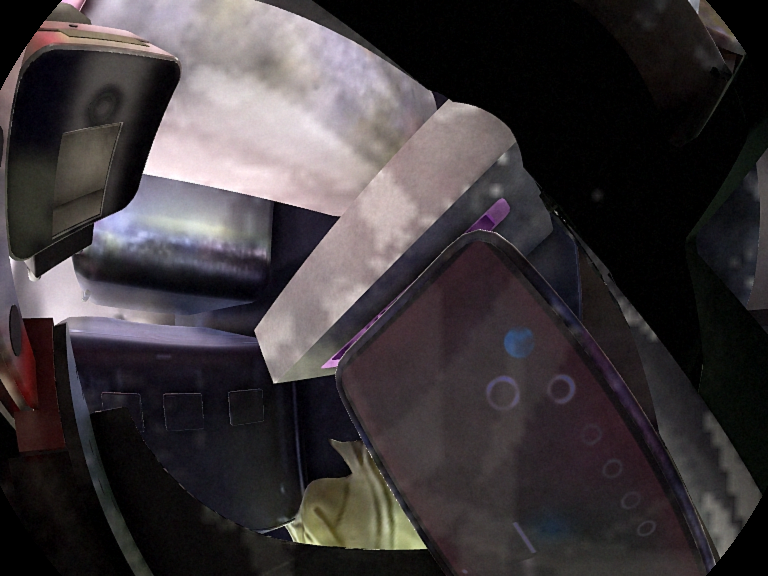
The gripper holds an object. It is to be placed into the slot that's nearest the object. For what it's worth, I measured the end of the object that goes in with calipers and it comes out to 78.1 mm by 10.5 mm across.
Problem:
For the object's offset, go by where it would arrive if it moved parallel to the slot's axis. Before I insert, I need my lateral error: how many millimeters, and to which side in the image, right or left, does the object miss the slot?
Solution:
3.4 mm, left

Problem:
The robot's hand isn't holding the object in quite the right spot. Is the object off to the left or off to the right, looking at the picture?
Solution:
It's off to the left.

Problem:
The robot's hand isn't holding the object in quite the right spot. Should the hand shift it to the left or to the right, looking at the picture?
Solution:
It should shift it to the right.

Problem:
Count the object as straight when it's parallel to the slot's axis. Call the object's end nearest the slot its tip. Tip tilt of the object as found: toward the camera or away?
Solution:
As found, the tip is tilted 4° away from the camera.

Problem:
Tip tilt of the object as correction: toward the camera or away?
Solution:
As correction, the tip should be tilted 4° toward the camera.

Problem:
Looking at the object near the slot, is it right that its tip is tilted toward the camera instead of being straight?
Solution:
No

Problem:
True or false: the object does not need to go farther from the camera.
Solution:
False

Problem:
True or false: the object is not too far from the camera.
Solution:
True
